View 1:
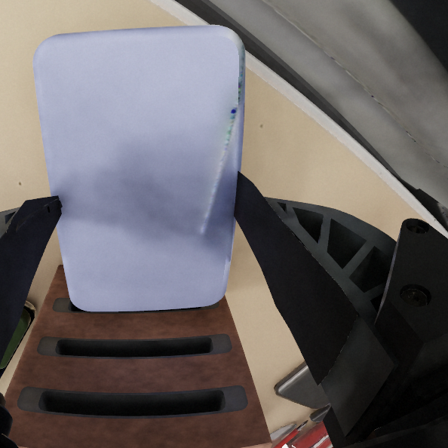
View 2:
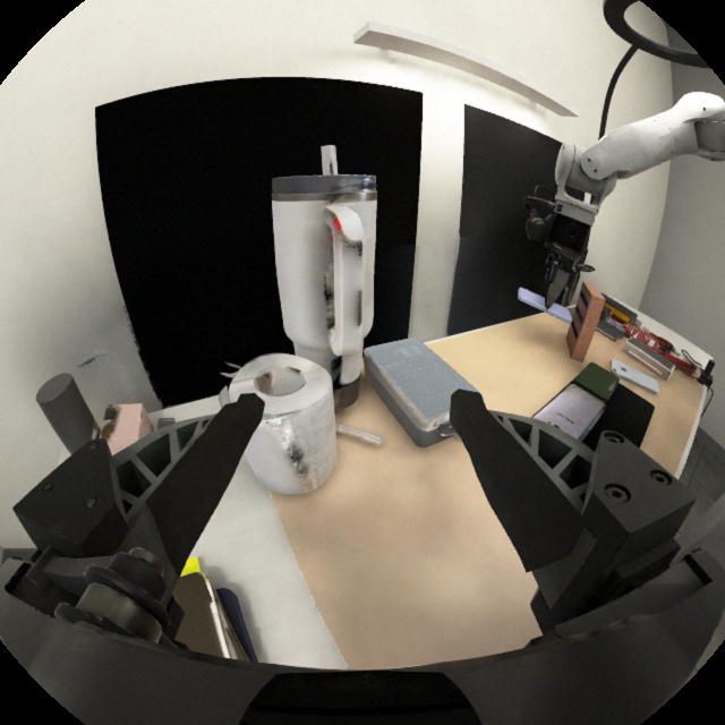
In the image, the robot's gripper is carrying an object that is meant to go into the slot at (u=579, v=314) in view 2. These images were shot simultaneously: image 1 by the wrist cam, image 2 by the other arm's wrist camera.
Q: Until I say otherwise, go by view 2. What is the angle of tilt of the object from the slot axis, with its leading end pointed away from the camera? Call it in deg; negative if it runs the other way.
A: 3
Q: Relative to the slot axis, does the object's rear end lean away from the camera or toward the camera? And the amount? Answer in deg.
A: 3 degrees toward
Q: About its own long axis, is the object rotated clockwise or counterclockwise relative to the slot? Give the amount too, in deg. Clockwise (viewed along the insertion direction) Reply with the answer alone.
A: 1 degree counterclockwise
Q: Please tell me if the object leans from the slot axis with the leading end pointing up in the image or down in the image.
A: down
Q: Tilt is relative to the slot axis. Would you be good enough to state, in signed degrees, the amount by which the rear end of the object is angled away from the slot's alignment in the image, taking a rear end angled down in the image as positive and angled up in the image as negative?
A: -9°
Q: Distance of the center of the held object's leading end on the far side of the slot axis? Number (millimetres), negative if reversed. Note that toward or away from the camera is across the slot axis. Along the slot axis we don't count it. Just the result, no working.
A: 9.9
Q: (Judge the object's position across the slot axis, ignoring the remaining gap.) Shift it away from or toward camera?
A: Toward
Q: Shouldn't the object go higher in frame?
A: Yes
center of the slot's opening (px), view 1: [133, 348]
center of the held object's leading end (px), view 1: [148, 305]
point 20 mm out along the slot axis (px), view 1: [132, 315]
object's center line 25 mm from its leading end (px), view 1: [147, 264]
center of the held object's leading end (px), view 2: [570, 316]
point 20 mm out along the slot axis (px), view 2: [569, 311]
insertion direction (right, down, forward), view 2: [0.89, 0.26, -0.37]
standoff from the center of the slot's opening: 14.9 mm
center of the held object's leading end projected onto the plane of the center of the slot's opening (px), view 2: [576, 319]
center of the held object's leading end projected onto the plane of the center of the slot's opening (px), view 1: [148, 329]
